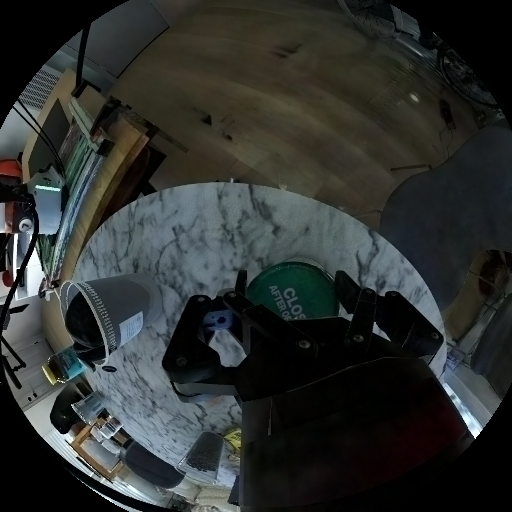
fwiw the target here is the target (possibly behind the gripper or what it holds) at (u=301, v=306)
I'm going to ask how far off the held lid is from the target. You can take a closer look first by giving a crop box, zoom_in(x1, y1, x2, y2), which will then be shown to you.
zoom_in(190, 210, 390, 410)
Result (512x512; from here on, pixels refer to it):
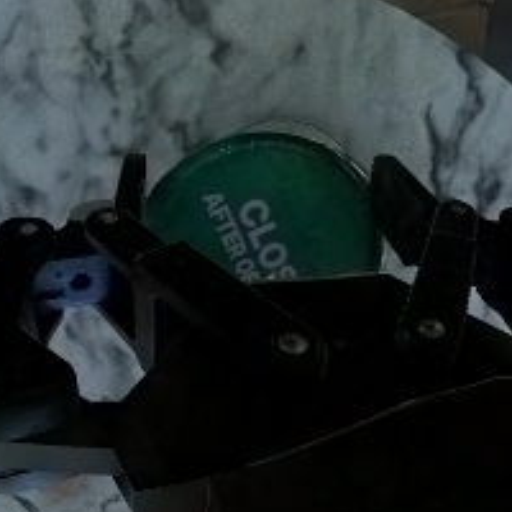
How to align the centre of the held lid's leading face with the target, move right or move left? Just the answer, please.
Right
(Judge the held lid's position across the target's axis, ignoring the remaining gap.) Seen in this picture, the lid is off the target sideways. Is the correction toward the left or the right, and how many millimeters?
Toward the right, 10 mm
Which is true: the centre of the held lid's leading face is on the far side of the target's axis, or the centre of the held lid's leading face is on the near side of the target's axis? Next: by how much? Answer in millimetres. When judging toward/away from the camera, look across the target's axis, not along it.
6 mm to the near side
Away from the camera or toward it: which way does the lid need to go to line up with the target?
away
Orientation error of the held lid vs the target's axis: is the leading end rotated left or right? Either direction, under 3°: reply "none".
Left
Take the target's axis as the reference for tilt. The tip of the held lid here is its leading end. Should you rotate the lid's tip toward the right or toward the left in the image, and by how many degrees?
Toward the right, 10.9°
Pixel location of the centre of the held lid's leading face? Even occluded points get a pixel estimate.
(258, 256)
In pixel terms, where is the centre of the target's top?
(286, 246)
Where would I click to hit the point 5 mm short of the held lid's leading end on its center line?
(261, 261)
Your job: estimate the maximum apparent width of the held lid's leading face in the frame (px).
250
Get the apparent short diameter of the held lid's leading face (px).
228
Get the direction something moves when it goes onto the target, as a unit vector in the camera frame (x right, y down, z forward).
[0.18, -0.12, 0.98]
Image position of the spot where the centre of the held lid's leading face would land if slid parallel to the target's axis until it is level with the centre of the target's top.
(258, 234)
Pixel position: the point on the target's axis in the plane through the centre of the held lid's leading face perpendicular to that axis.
(288, 269)
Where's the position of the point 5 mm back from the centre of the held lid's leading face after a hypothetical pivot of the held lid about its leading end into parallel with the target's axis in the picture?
(258, 262)
